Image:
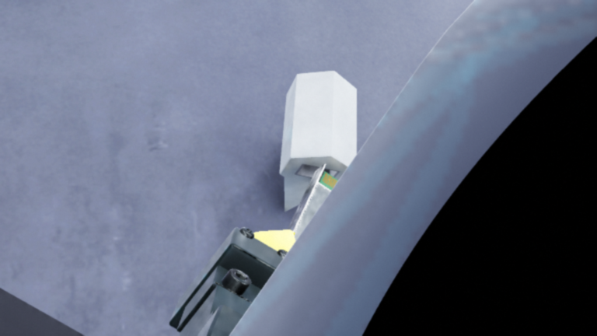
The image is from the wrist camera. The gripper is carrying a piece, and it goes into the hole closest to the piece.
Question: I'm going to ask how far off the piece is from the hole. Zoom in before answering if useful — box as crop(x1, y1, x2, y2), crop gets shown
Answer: crop(290, 140, 410, 260)
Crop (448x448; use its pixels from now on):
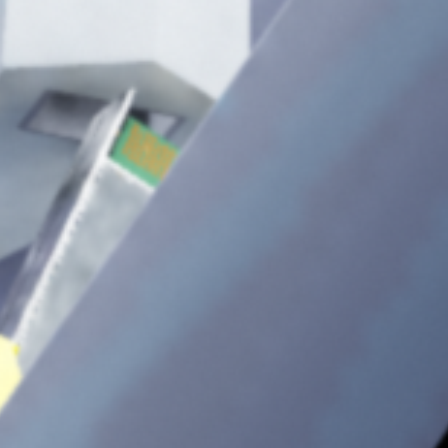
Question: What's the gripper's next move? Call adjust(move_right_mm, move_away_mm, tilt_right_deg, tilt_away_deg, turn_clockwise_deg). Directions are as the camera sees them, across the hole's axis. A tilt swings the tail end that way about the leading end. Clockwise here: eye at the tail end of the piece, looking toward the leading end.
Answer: adjust(-7.0, 5.6, 18, 10, -7)
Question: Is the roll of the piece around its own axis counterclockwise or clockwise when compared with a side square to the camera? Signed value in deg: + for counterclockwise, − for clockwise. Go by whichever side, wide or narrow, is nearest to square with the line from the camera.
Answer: -17
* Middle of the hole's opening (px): [101, 123]
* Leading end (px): [165, 130]
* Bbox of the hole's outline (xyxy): [25, 92, 179, 152]
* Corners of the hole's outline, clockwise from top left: [52, 92], [179, 118], [147, 152], [25, 128]
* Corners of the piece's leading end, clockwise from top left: [95, 111], [132, 80], [236, 150], [196, 178]
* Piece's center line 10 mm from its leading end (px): [133, 202]
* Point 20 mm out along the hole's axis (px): [93, 290]
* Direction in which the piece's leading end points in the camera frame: [0.38, -0.75, 0.55]
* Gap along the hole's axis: 3 mm
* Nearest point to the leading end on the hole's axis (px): [100, 150]
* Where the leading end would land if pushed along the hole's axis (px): [166, 103]
